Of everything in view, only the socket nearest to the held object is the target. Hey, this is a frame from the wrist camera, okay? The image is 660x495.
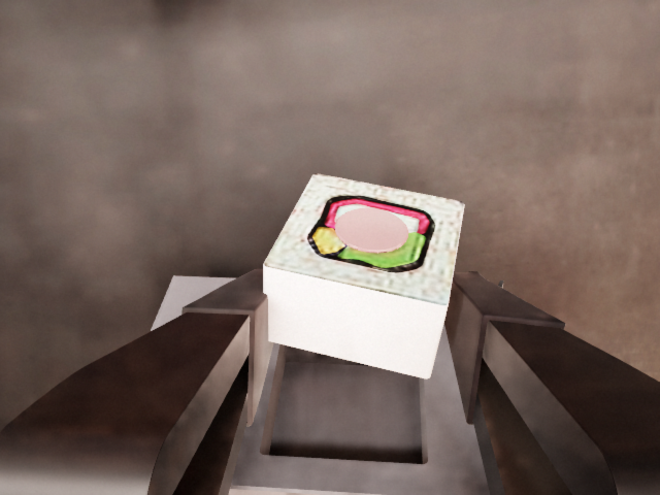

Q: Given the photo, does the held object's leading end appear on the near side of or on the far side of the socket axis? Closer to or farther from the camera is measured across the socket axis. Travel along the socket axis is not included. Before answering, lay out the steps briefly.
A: Leading end at (362, 304), socket at (347, 390)
Gap along the axis ≈ 25.9 mm
Pushed straight in, it lands at (361, 376)
Its miss has a component of 14.0 px to the far side
Scale that way ≈ 3.07 px/mm
Offset = 14.0 / 3.07 = 4.6 mm
Answer: Far side
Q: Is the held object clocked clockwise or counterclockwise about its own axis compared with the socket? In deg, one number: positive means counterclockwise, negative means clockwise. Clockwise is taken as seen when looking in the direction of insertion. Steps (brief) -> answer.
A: Across its leading end, its midline runs from (288, 287) to (440, 321)
Matched to the socket, that would run from (285, 296) to (440, 312)
So it's rolled about 10° clockwise
Answer: -10
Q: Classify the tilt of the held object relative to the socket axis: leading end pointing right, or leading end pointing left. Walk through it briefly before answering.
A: Leading end at (362, 304)
20 mm back along its center line: (371, 236)
If it were straight, that would be at (363, 236)
The difference has a component of 7.7 px right
At about 4.66 px/mm, that's 7.7 / 4.66 = 1.7 mm
Its tail end leans asin(1.7 / 20) = 5° that way, so its leading end points left
Answer: Left
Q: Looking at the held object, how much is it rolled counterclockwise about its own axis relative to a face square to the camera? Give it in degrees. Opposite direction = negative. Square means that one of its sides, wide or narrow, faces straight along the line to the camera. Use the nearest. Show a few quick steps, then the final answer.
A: Across its leading end, its midline runs from (288, 287) to (440, 321)
Square to the camera, that would run from (285, 293) to (440, 314)
So it's rolled about 7° clockwise
Answer: -7
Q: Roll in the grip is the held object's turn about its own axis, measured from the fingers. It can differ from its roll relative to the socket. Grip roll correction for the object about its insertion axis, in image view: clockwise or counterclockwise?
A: counterclockwise
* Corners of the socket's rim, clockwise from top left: (282, 330), (421, 336), (428, 464), (258, 454)
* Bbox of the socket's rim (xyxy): [258, 330, 428, 464]
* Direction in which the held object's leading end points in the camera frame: [-0.06, 0.79, 0.61]
